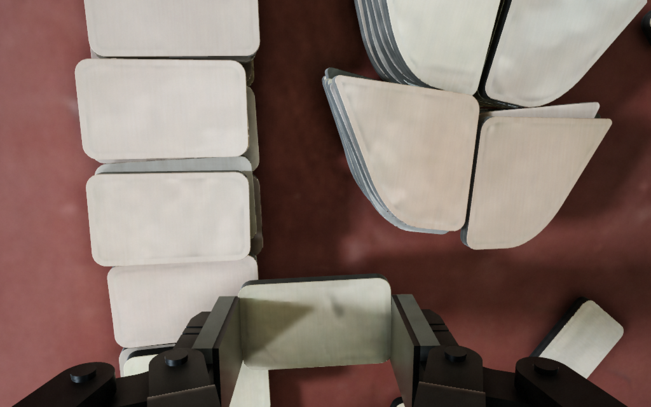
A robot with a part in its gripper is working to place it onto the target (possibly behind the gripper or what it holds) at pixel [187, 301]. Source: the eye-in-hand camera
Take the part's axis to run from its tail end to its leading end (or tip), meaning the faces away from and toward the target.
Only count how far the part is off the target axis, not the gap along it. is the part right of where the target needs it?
yes
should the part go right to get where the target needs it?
no
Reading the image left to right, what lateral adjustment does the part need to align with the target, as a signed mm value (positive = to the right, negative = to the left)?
-41 mm
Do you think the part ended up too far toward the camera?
No
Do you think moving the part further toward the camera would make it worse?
No
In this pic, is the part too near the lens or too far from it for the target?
Too far
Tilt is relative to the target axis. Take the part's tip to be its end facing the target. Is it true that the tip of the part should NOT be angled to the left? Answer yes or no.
no
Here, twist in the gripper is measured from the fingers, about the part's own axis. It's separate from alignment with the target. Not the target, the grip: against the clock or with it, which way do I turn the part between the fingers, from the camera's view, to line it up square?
with
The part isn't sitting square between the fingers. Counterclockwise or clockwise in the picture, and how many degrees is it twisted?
Counterclockwise, 3°
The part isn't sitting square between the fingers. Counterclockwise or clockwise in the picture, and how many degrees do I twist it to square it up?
Clockwise, 3°
